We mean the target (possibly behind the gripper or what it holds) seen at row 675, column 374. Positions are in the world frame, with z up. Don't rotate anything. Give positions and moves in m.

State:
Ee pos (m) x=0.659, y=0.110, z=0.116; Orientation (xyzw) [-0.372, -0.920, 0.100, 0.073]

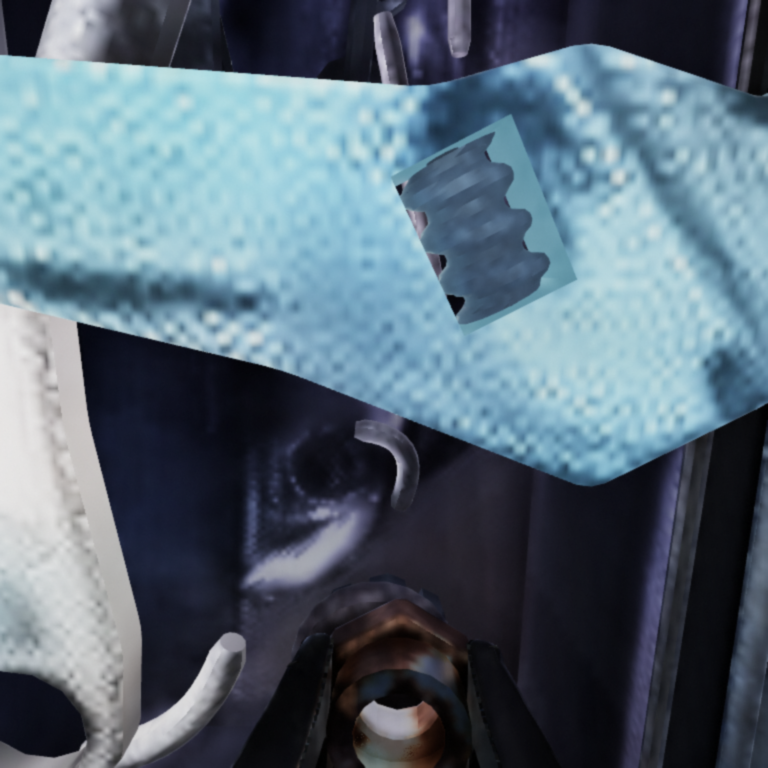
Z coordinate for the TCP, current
0.116
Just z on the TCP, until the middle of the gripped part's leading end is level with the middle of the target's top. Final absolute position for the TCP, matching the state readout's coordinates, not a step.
x=0.659, y=0.110, z=0.113
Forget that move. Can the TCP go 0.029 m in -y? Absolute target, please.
x=0.659, y=0.081, z=0.116
